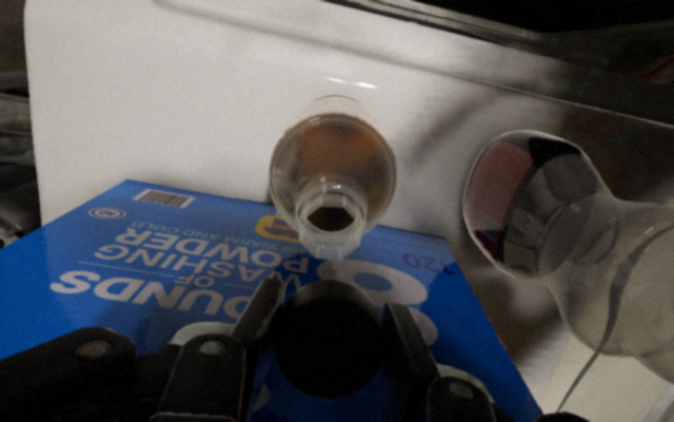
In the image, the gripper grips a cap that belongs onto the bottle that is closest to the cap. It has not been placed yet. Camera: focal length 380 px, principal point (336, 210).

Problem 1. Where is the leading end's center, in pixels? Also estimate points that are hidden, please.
(329, 327)

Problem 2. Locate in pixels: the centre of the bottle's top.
(330, 232)

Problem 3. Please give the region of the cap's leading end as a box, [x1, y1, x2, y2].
[279, 279, 380, 373]

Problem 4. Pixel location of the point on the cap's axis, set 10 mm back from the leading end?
(329, 345)

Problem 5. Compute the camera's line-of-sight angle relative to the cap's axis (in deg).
26.7

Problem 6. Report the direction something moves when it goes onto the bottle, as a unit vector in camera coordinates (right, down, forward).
[0.01, -0.37, 0.93]

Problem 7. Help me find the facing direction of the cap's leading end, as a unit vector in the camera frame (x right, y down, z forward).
[-0.01, -0.17, 0.99]

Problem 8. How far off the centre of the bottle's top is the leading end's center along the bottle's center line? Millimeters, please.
35.9 mm

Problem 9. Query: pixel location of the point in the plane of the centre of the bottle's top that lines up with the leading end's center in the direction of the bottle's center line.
(332, 266)

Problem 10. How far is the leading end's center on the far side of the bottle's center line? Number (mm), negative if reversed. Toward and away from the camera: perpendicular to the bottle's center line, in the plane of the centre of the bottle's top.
+14.2

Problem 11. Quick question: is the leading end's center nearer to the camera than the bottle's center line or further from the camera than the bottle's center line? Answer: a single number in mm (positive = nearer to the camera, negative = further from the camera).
-14.2

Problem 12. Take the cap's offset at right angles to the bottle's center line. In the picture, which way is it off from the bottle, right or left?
right

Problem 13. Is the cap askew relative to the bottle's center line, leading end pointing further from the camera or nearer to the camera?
Further

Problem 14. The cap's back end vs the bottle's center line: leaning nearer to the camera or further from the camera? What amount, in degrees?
12.0° nearer

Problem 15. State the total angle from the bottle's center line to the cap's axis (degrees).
12.1
